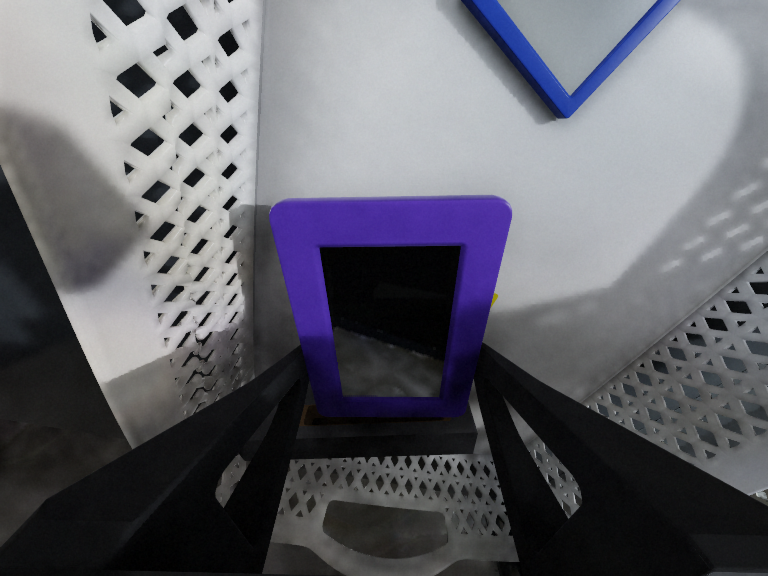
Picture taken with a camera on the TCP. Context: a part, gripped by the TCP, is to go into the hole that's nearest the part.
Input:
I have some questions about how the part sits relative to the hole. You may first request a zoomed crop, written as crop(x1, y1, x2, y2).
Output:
crop(140, 30, 590, 480)
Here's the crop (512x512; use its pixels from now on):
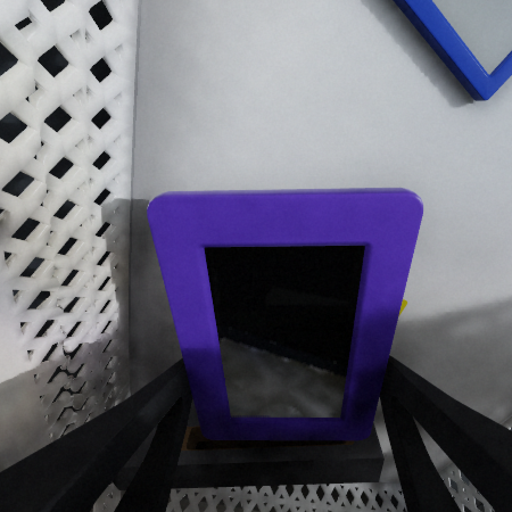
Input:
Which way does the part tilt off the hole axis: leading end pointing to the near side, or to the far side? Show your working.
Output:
Leading end at (285, 434)
50 mm back along its center line: (284, 350)
If it were straight, that would be at (277, 355)
The difference has a component of 3.6 px to the far side
At about 2.0 px/mm, that's 3.6 / 2.0 = 1.8 mm
Its rear end leans asin(1.8 / 50) = 2° that way, so its leading end points to the near side
=> near side
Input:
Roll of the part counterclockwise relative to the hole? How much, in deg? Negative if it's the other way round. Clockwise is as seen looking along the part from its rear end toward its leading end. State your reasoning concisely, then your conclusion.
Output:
Across its leading end, its midline runs from (208, 434) to (363, 434)
Matched to the hole, that would run from (208, 434) to (363, 433)
So it's rolled about 1° clockwise
=> -1
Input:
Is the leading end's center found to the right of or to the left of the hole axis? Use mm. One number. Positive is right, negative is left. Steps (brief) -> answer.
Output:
Leading end at (285, 434), hole at (265, 435)
Gap along the axis ≈ 12.4 mm
Pushed straight in, it lands at (287, 449)
Its miss has a component of 19.2 px right
Scale that way ≈ 2.06 px/mm
Offset = 19.2 / 2.06 = 9.3 mm
=> 9.3
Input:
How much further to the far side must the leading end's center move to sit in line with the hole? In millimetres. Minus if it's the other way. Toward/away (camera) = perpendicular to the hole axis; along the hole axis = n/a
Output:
8.7
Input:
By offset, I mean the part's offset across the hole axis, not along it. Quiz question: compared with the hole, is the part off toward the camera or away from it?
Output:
Toward it
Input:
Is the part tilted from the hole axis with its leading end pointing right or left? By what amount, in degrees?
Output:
left, 4 deg
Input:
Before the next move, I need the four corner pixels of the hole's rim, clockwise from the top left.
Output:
(191, 427), (342, 421), (347, 443), (185, 449)
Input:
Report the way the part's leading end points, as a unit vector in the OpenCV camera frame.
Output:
[0.02, 0.86, 0.51]
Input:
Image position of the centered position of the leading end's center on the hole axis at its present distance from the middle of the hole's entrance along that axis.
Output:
(263, 420)
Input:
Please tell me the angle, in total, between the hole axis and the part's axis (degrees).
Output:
4 deg
